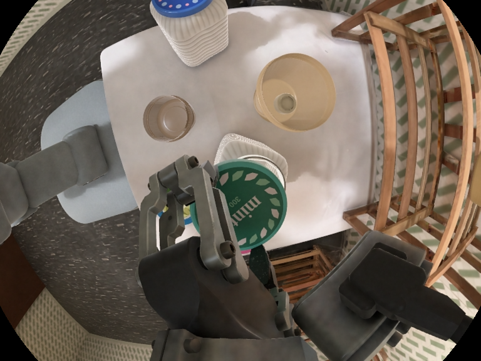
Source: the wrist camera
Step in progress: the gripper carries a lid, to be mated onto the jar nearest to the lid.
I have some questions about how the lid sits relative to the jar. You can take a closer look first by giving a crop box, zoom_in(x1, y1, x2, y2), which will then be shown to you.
zoom_in(150, 110, 320, 280)
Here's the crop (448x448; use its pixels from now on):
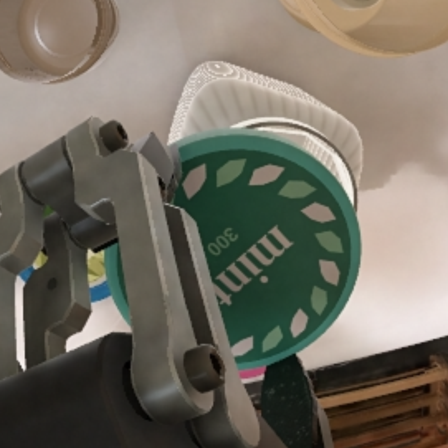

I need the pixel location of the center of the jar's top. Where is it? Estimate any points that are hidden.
[272, 210]

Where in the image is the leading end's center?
[232, 251]

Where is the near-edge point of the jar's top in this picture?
[248, 124]

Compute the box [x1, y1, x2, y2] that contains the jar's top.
[182, 121, 358, 287]

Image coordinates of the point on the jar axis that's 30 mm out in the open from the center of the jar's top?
[283, 234]

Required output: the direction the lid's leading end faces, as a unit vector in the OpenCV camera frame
[-0.10, -0.27, 0.96]

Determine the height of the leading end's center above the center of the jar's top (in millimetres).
61.7

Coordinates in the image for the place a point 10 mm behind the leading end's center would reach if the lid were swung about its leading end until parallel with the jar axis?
[234, 264]

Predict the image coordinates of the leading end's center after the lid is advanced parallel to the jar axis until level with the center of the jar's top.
[223, 195]

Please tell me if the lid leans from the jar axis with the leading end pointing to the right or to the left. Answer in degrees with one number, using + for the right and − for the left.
-2

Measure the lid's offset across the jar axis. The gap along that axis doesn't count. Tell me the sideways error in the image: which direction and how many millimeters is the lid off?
Left, 20.4 mm

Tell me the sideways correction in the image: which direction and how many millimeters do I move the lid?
Right, 20.4 mm

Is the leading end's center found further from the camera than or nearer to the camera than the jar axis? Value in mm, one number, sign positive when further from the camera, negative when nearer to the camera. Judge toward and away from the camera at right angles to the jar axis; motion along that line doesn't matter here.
-14.0

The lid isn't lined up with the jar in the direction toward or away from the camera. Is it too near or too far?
Too near

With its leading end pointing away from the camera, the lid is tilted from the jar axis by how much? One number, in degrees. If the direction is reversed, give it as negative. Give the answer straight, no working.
1

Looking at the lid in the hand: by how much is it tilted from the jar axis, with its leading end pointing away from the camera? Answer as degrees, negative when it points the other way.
1
